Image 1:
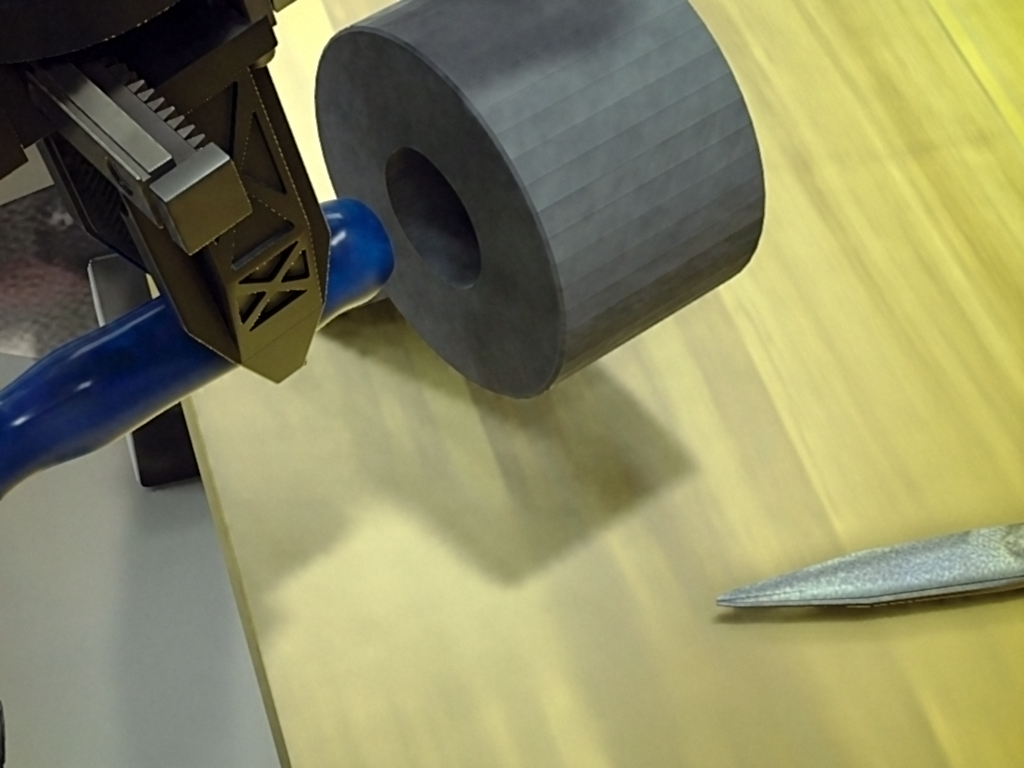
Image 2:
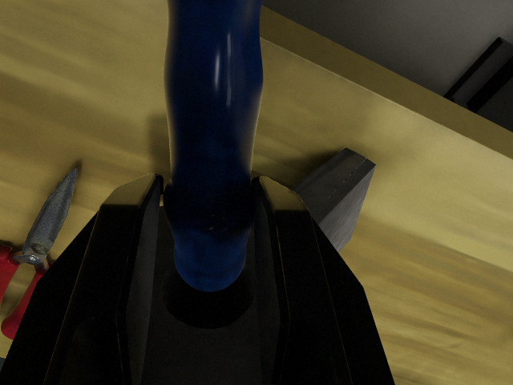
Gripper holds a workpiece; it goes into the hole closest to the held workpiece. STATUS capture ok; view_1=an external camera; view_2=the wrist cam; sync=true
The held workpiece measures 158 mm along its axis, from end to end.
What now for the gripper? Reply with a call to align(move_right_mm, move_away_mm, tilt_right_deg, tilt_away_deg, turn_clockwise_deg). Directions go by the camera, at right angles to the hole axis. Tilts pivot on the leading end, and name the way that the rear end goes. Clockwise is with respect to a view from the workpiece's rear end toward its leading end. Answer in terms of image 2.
align(-0.3, 3.4, 0, -1, 0)
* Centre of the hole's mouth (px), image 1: [432, 218]
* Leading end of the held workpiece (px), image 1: [372, 235]
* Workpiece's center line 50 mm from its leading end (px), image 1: [127, 372]
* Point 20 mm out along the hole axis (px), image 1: [340, 269]
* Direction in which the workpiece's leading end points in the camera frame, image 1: [0.78, -0.48, 0.40]
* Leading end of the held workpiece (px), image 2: [209, 270]
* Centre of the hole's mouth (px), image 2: [208, 286]
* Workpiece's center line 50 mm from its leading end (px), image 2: [213, 120]
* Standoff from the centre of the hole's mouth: 12.6 mm
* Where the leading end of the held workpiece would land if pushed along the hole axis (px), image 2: [209, 296]
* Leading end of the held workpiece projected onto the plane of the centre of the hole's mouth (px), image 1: [430, 203]
